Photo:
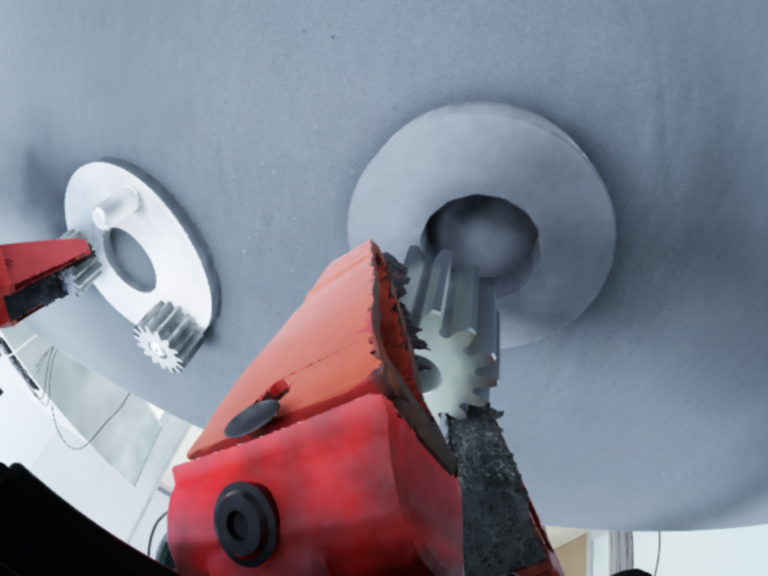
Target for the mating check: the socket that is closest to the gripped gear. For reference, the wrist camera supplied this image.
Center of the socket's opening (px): (480, 251)
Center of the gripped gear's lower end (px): (424, 309)
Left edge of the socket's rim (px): (419, 242)
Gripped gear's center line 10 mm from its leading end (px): (419, 332)
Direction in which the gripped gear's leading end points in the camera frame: [0.23, -0.58, 0.78]
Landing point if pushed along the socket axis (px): (439, 248)
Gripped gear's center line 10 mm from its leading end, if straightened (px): (418, 333)
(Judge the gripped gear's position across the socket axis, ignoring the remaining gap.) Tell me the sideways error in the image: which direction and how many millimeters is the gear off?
Left, 15 mm
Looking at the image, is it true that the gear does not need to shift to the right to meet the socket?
No
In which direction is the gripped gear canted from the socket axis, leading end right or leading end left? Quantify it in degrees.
Left, 1°
